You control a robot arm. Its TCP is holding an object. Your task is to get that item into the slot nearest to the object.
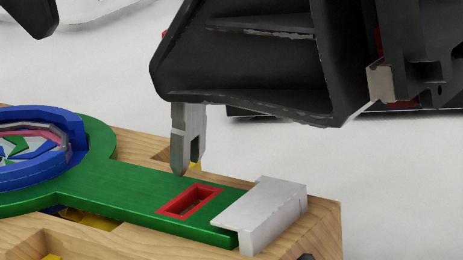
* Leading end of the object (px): (187, 168)
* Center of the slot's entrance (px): (190, 200)
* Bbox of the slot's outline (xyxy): [165, 187, 213, 214]
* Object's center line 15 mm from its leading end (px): (188, 128)
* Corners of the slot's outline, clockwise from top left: (165, 210), (197, 187), (213, 191), (182, 214)
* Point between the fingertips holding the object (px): (179, 36)
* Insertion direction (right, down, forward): [0.09, 0.91, 0.41]
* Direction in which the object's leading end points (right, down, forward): [-0.05, 0.88, 0.48]
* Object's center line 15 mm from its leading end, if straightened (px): (182, 127)

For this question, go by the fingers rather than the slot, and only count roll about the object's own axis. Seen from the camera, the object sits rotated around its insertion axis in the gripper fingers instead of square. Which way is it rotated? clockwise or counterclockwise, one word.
counterclockwise

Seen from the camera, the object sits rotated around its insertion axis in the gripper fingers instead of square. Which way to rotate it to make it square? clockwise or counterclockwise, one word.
clockwise

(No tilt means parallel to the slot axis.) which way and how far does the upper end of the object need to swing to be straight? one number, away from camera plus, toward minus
+5°

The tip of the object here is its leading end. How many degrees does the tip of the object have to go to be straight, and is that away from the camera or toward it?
5°, toward the camera

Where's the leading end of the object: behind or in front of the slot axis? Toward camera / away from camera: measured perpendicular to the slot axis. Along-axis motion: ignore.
Behind

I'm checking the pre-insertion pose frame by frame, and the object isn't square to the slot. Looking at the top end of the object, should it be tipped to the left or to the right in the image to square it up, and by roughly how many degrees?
To the left, about 7°

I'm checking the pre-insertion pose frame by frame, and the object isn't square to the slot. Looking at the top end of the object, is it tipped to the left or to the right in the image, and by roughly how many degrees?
To the right, about 7°
